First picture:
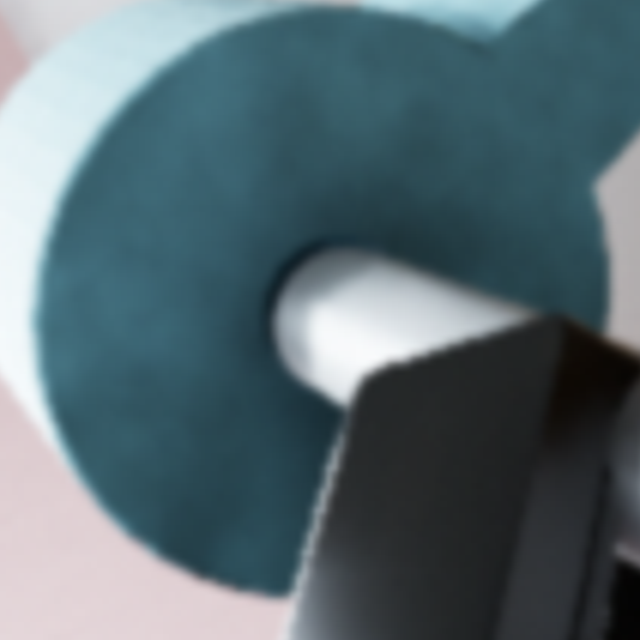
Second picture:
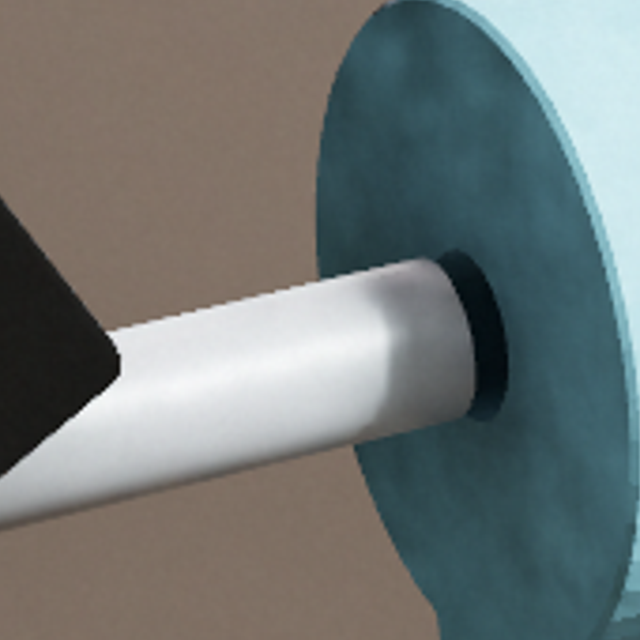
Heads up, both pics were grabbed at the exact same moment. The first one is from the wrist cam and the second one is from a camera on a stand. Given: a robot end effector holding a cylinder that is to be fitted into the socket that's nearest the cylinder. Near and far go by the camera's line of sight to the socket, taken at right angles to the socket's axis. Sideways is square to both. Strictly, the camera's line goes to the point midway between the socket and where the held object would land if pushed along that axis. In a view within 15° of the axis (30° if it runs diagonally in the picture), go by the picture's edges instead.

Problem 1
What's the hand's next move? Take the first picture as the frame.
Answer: Swing the cylinder's back end 4 degrees to the near side, pivoting on its leading end. Then push it straight in.
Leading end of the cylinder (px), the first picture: [341, 318]
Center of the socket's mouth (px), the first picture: [338, 312]
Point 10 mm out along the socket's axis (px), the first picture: [381, 336]
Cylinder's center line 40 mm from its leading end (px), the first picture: [598, 435]
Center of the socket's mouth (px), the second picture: [467, 335]
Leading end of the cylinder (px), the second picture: [443, 337]
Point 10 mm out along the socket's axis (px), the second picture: [346, 361]
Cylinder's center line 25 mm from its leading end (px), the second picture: [128, 414]
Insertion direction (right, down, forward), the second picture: [0.86, -0.17, 0.48]
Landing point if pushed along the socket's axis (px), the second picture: [469, 331]
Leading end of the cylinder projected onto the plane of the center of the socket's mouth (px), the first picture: [332, 313]
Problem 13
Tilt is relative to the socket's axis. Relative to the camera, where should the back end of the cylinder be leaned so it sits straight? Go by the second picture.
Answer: Toward the camera
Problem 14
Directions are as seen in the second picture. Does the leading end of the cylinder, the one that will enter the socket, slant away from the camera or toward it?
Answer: toward
